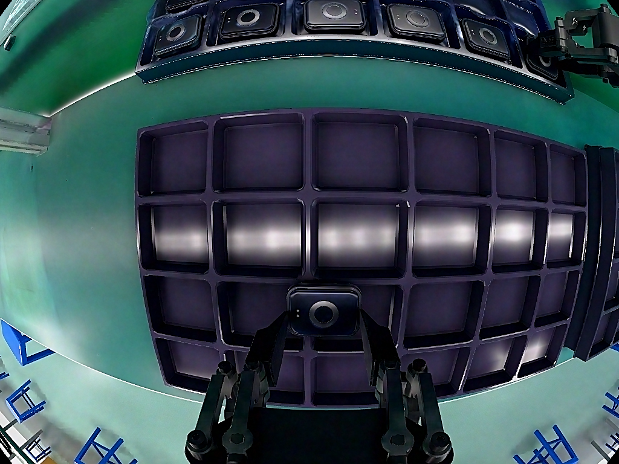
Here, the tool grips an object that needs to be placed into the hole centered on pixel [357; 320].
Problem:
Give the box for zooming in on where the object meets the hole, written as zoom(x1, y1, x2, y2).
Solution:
zoom(160, 150, 420, 410)
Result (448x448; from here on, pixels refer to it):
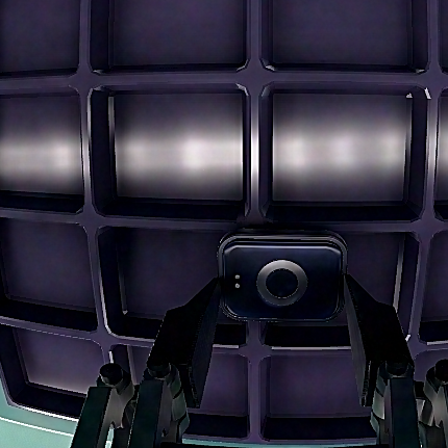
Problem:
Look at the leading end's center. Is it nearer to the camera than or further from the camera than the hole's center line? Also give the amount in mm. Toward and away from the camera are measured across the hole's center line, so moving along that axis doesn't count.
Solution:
Nearer, 14.8 mm
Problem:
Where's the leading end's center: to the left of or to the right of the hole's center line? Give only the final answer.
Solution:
Left
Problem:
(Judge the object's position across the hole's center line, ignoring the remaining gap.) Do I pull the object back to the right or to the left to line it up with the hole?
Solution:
right
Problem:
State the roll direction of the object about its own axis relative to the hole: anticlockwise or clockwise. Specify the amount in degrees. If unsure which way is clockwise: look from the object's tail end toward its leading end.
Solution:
Clockwise, 0.3 deg
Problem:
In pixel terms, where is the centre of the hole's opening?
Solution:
[339, 293]
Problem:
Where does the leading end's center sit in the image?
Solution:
[282, 272]
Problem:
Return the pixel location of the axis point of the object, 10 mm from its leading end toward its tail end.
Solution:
[282, 282]
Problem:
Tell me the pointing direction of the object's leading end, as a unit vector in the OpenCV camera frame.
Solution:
[0.07, -0.11, 0.99]
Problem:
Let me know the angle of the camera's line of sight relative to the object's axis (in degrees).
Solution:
23.3 deg
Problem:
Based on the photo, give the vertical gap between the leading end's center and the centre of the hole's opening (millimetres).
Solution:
2.9 mm
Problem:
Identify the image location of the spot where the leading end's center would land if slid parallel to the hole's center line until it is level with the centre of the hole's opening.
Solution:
[282, 270]
